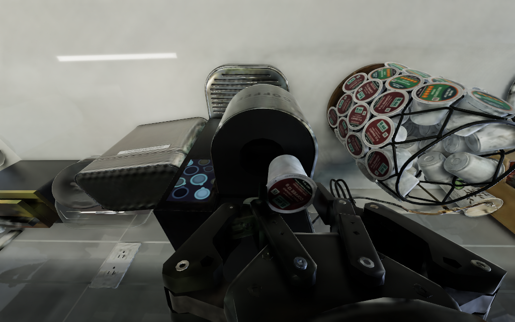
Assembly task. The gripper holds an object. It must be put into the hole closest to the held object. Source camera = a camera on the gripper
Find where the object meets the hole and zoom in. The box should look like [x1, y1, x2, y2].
[210, 90, 350, 230]
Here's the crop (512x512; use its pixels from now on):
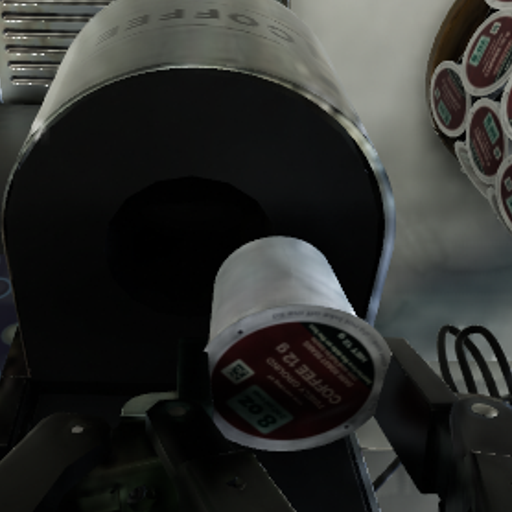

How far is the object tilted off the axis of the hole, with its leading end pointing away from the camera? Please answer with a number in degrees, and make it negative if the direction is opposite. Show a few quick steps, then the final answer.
If it were straight, the object would be seen about 40° from end-on
It's seen about 36° from end-on
Its back end leans 40 - 36 = 4° toward the camera, so its leading end points away from the camera
=> 4

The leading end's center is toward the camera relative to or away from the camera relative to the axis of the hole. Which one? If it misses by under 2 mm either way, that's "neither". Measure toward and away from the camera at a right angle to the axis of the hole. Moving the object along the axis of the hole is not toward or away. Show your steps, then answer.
Leading end at x=271, y=282, hole at x=190, y=251
Gap along the axis ≈ 10.2 mm
Pushed straight in, it lands at x=268, y=262
Its miss has a component of 16.9 px away from the camera
Scale that way ≈ 2.47 px/mm
Offset = 16.9 / 2.47 = 6.8 mm
=> away

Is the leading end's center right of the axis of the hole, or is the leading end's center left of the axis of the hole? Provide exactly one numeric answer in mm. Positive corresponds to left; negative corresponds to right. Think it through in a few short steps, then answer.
Leading end at x=271, y=282, hole at x=190, y=251
Gap along the axis ≈ 10.2 mm
Pushed straight in, it lands at x=268, y=262
Its miss has a component of 77.2 px right
Scale that way ≈ 3.1 px/mm
Offset = 77.2 / 3.1 = 24.9 mm
=> -24.9
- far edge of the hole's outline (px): x=198, y=316
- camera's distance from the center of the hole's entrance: 20.3 cm
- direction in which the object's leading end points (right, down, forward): [0.02, -0.55, 0.84]
